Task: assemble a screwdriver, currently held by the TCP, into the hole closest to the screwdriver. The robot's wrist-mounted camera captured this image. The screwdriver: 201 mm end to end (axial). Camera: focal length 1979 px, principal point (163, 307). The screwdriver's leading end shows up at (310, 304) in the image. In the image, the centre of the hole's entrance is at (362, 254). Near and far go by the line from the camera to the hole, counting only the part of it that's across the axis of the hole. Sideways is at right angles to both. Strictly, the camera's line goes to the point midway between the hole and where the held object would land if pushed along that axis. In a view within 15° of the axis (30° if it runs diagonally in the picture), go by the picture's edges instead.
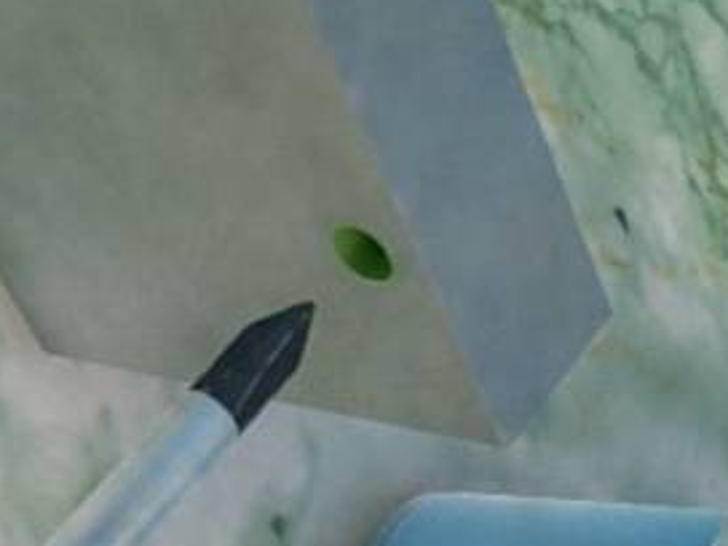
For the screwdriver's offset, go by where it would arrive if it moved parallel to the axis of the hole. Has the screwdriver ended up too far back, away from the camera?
No
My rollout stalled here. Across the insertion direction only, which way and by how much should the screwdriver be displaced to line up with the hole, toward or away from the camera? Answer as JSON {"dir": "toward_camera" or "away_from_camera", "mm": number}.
{"dir": "away_from_camera", "mm": 7}
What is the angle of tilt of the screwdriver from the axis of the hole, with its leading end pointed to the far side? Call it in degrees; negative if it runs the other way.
1
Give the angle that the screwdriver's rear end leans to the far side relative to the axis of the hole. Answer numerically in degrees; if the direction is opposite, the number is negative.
-1
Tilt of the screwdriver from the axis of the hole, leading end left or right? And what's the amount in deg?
1 deg right
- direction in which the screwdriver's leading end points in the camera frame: [0.61, -0.63, 0.48]
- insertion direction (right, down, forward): [0.60, -0.65, 0.47]
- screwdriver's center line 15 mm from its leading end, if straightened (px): (211, 418)
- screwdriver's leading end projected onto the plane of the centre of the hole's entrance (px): (387, 217)
